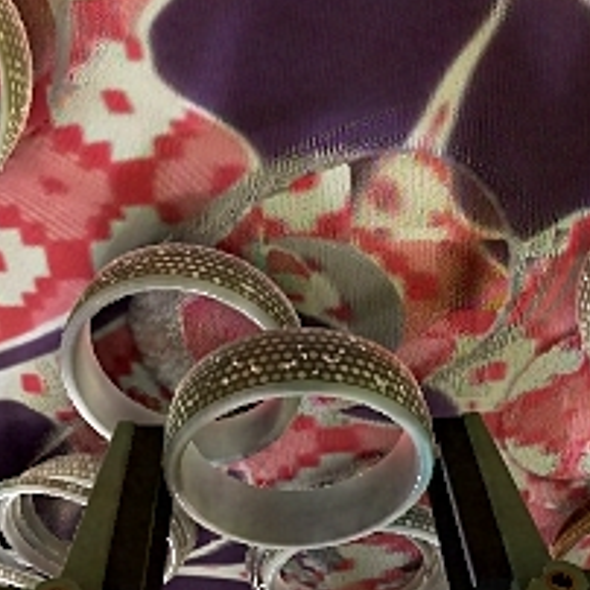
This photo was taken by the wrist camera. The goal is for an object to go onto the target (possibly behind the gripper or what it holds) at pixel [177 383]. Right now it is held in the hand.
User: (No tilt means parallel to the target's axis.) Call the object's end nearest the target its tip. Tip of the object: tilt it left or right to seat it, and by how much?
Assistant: Right by 5°
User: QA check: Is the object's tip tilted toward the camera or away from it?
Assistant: The tip is tilted 5° toward the camera.
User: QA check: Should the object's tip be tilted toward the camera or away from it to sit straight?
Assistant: The tip should be tilted 5° away from the camera.
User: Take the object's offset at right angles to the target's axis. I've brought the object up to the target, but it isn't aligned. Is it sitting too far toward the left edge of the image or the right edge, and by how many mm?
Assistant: The right edge, 31.7 mm
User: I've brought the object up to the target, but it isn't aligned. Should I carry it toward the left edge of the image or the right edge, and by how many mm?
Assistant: The left edge, 31.7 mm
